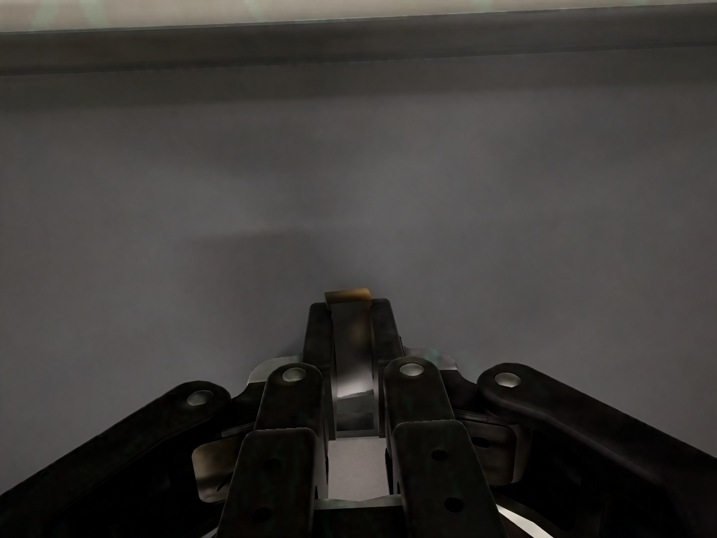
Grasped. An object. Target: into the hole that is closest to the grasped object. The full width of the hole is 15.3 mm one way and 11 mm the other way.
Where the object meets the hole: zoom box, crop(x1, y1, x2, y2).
crop(250, 270, 450, 470)
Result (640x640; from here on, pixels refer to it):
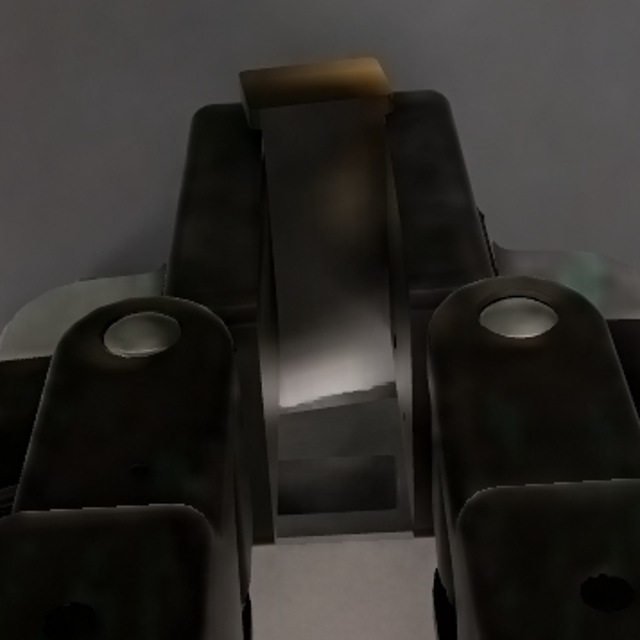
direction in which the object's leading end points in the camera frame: [0.04, 0.94, 0.35]

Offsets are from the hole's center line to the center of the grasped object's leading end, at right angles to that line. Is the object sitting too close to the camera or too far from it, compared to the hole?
Too far

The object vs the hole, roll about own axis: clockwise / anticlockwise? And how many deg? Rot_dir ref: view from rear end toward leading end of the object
anticlockwise, 9.7°

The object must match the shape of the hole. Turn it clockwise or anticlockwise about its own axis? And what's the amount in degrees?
clockwise, 9.7°

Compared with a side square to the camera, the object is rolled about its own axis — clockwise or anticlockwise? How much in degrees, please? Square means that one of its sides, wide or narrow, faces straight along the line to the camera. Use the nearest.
anticlockwise, 8.3°
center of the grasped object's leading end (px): (330, 380)
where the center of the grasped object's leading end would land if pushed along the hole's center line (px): (334, 454)
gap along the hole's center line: 7.8 mm
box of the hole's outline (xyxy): [234, 454, 401, 517]
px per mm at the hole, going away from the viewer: 5.0

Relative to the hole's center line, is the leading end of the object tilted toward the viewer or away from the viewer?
away

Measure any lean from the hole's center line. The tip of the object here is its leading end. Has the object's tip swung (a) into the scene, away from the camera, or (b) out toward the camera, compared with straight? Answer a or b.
a
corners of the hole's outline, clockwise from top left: (241, 462), (397, 454), (401, 509), (234, 517)
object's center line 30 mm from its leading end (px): (316, 100)

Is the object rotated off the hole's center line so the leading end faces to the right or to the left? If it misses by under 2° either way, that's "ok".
ok
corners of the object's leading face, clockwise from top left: (258, 364), (386, 347), (404, 396), (269, 415)
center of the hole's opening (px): (318, 485)

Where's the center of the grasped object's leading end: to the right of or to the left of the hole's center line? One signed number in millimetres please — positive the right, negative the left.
1.7
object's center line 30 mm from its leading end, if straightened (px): (313, 80)
